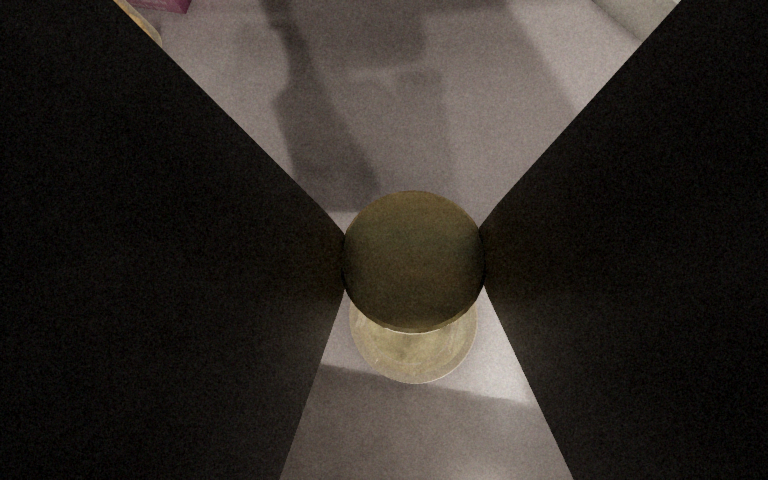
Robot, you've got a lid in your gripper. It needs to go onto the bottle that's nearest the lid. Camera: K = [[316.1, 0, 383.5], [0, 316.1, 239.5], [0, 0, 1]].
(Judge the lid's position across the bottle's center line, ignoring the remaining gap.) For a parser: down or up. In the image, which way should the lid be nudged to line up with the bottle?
down

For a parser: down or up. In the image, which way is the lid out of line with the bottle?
up

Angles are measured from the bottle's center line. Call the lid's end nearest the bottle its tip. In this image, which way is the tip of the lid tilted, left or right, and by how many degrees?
Left, 3.3 degrees

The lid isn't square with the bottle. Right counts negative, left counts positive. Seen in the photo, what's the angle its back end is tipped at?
-3.3°

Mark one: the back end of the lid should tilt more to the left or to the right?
left

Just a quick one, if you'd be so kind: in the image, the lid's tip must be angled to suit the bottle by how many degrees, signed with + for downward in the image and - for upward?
-8.8°

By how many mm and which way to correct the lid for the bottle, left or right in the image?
2.0 mm left
